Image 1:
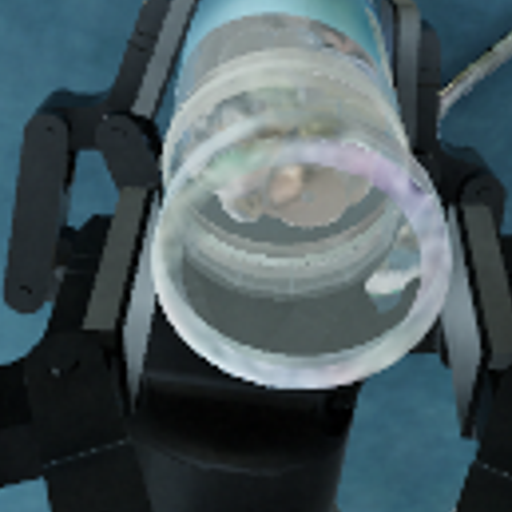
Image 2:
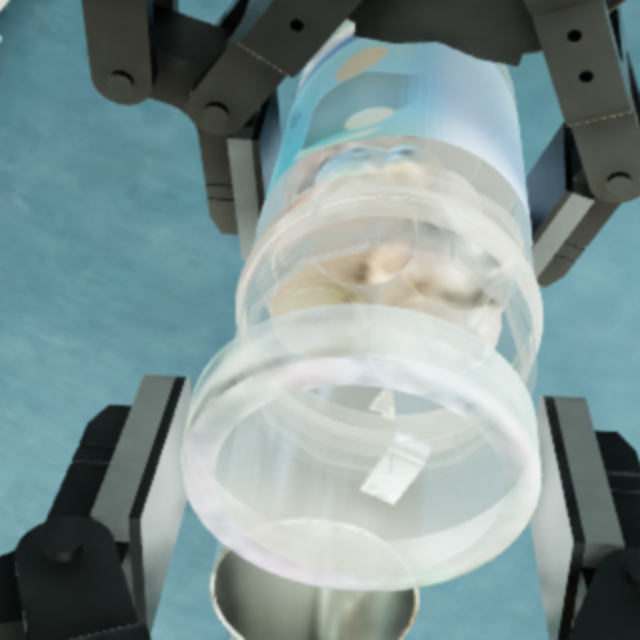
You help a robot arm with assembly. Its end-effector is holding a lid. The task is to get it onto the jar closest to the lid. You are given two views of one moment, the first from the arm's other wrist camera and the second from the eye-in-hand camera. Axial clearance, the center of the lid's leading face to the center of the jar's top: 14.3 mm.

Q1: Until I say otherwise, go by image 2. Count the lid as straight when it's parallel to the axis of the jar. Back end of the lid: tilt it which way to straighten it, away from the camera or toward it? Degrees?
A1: Toward the camera, 8°
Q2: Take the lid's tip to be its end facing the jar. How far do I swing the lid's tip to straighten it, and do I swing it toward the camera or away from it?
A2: 8°, away from the camera
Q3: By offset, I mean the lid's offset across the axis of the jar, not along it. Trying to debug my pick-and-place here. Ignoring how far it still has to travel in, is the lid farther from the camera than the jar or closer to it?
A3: Farther
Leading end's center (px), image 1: (300, 240)
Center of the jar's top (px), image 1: (289, 206)
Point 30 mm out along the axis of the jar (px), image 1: (289, 307)
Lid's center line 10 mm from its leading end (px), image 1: (300, 268)
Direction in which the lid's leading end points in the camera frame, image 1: [0.05, -0.39, 0.92]
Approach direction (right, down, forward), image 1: [0.04, -0.51, 0.86]
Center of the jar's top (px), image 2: (379, 367)
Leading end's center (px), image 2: (362, 433)
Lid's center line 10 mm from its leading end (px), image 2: (358, 482)
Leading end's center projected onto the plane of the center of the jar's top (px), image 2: (367, 380)
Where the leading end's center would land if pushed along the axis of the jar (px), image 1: (299, 196)
